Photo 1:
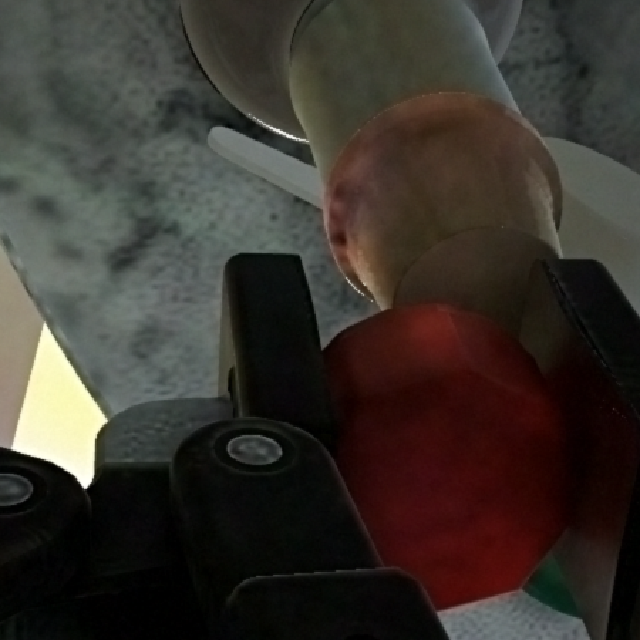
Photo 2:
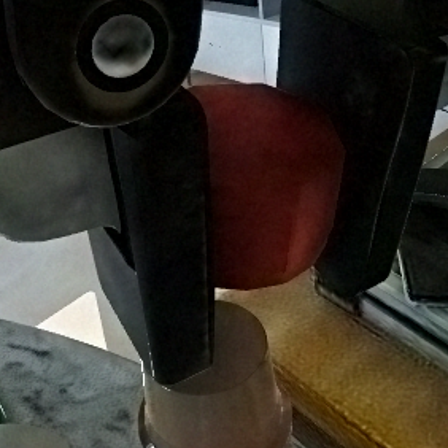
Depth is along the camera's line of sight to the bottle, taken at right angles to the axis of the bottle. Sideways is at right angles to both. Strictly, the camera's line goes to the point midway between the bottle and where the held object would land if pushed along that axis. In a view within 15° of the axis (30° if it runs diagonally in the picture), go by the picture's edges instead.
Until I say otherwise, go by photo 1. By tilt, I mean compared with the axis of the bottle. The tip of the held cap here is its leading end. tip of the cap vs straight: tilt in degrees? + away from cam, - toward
+7°
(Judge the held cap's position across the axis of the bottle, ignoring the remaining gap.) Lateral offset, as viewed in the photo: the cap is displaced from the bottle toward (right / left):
Left
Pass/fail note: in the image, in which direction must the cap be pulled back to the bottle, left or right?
Right
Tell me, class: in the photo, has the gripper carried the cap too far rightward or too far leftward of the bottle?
It has carried it too far leftward.
